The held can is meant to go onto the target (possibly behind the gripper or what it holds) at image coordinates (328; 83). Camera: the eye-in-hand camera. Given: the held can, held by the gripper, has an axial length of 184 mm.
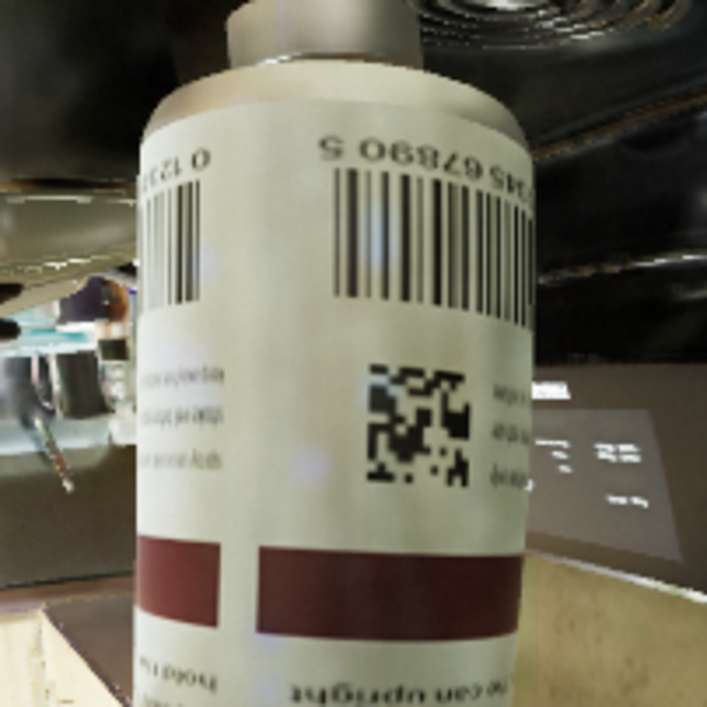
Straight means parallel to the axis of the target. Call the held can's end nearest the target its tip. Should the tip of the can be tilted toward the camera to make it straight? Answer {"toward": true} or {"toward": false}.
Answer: {"toward": true}
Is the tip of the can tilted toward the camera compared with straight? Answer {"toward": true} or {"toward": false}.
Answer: {"toward": false}
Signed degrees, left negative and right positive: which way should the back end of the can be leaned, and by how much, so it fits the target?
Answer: +4.4°
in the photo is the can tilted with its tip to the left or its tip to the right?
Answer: right
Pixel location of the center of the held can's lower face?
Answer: (336, 122)
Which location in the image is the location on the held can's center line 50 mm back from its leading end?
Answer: (332, 472)
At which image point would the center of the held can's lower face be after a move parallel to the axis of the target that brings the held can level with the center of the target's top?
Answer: (332, 86)
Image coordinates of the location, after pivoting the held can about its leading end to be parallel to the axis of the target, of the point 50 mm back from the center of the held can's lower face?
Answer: (361, 472)
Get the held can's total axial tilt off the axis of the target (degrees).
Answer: 5.5°
